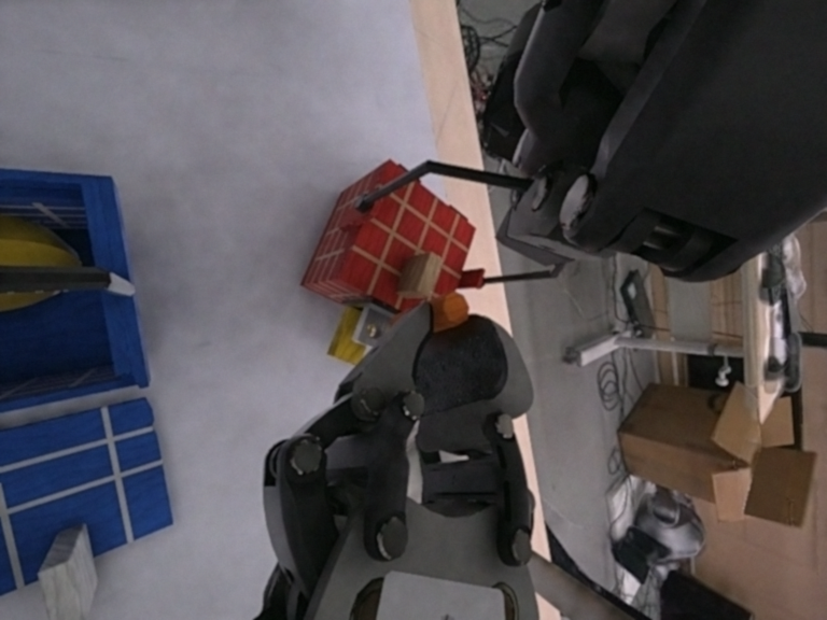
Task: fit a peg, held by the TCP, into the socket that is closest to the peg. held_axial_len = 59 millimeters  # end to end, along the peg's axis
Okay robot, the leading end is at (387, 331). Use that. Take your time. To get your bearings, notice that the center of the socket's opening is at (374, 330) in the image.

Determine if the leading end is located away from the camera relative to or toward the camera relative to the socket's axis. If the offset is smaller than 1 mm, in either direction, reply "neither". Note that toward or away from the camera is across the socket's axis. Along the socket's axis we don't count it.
away
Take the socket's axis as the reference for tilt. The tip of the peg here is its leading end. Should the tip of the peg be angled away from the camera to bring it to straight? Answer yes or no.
no
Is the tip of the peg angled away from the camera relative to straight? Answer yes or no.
yes
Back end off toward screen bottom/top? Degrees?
Toward screen top, 12.5°
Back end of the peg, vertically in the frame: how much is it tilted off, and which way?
12.5°, up
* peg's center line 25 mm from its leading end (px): (412, 323)
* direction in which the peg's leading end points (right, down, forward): [-0.52, 0.22, 0.83]
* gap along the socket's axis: 11 mm
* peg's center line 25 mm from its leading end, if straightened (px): (415, 335)
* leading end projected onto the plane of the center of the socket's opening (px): (377, 330)
